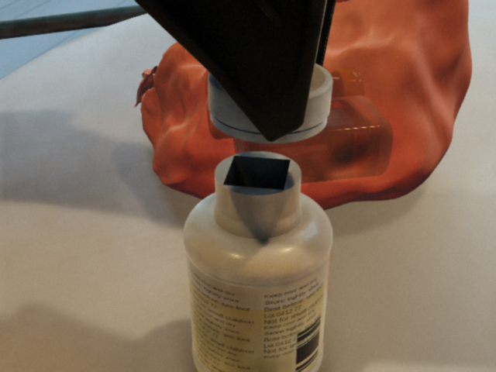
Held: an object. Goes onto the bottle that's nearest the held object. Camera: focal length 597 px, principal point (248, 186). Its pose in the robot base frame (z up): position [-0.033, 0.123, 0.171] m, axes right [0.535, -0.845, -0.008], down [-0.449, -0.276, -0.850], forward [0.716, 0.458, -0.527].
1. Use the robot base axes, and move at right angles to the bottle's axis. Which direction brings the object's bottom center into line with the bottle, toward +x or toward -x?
+x
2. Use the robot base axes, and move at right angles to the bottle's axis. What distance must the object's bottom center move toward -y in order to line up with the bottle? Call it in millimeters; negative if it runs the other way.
-6
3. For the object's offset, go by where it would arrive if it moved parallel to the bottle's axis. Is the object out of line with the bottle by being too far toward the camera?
Yes
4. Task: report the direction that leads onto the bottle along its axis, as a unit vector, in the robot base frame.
[0.00, 0.00, -1.00]
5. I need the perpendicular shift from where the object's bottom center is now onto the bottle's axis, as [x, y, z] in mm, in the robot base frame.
[2.5, 5.7, 0.0]
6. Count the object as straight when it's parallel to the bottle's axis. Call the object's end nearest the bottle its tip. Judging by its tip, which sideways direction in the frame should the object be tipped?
Right
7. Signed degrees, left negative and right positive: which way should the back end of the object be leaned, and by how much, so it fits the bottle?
-1.7°
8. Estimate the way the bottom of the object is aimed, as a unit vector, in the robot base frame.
[-0.01, 0.03, -1.00]
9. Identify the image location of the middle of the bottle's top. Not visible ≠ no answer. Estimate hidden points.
(257, 171)
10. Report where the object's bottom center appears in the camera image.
(268, 116)
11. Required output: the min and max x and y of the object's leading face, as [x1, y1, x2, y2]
[210, 93, 326, 143]
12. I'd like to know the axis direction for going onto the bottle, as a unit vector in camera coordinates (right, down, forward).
[0.01, 0.85, 0.53]
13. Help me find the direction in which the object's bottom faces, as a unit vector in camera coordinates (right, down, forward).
[-0.02, 0.85, 0.53]
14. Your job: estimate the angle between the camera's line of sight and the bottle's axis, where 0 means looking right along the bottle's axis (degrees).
59.5°
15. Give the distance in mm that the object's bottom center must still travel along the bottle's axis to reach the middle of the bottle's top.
24 mm
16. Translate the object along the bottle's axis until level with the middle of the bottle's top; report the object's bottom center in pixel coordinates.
(267, 179)
